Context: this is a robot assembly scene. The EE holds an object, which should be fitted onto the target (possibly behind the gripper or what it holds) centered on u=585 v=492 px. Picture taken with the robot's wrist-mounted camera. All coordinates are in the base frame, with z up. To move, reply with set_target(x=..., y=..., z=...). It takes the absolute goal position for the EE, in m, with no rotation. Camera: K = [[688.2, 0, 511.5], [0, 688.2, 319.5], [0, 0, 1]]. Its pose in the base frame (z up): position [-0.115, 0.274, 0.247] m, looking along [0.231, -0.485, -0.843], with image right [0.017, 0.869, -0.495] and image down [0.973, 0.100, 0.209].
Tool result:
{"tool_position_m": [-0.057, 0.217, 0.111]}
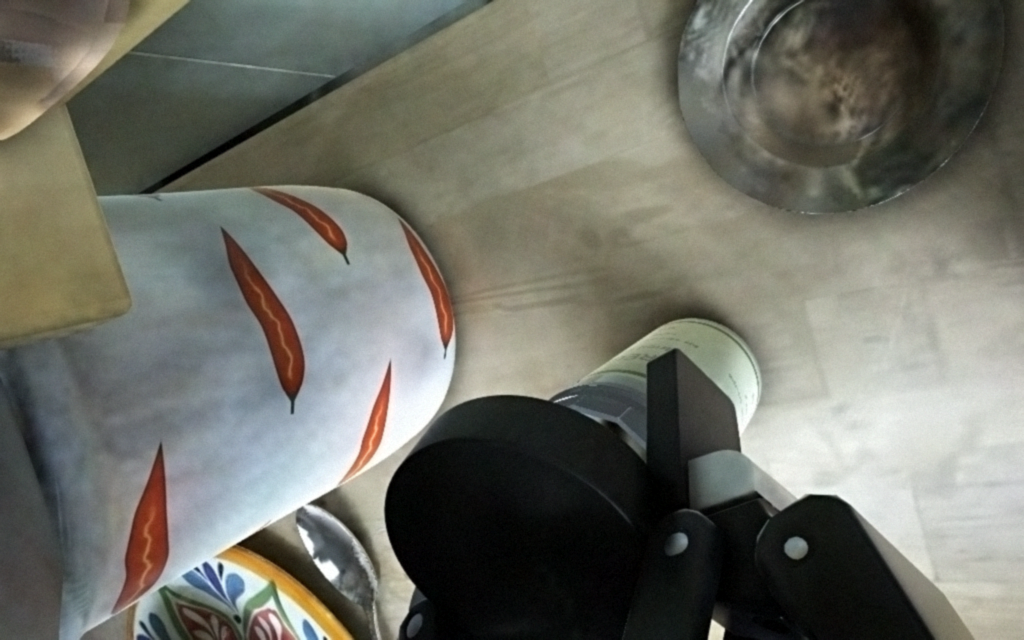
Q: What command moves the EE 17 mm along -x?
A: set_target(x=-0.074, y=0.217, z=0.111)
